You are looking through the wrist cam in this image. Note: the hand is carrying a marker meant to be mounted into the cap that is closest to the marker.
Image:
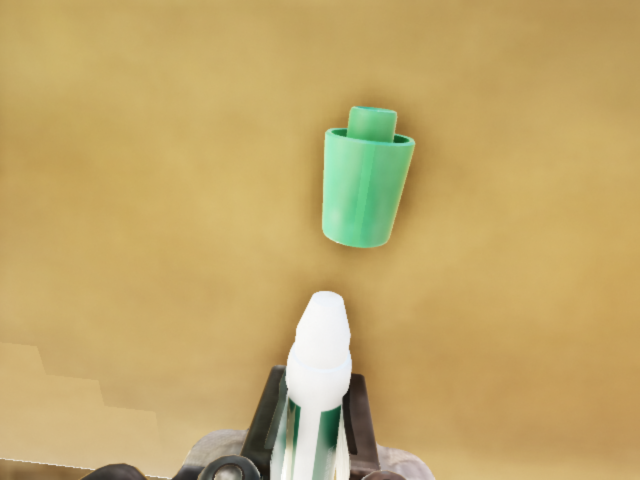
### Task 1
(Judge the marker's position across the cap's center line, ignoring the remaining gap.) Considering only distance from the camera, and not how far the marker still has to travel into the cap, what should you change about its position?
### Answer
Move it farther from the camera
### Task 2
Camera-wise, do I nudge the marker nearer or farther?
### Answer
farther
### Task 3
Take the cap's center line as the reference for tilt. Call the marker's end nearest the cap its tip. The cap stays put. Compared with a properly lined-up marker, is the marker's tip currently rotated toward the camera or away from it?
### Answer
The tip is rotated 3.9° away from the camera.
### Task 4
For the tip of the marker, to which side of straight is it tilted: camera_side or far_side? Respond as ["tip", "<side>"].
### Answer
["tip", "far_side"]
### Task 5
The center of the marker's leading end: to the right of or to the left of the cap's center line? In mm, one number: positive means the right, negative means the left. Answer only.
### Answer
-4.6
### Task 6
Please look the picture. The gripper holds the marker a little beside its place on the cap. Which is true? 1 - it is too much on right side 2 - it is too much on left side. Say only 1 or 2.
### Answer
2
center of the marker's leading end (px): (327, 298)
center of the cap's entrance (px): (355, 233)
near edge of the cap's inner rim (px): (354, 245)
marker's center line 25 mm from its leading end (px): (317, 376)
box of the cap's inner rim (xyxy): [325, 221, 386, 246]
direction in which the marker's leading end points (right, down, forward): [0.10, -0.93, -0.35]
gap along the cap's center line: 18.0 mm
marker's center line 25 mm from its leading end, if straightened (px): (318, 372)
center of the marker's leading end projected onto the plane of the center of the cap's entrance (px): (335, 234)
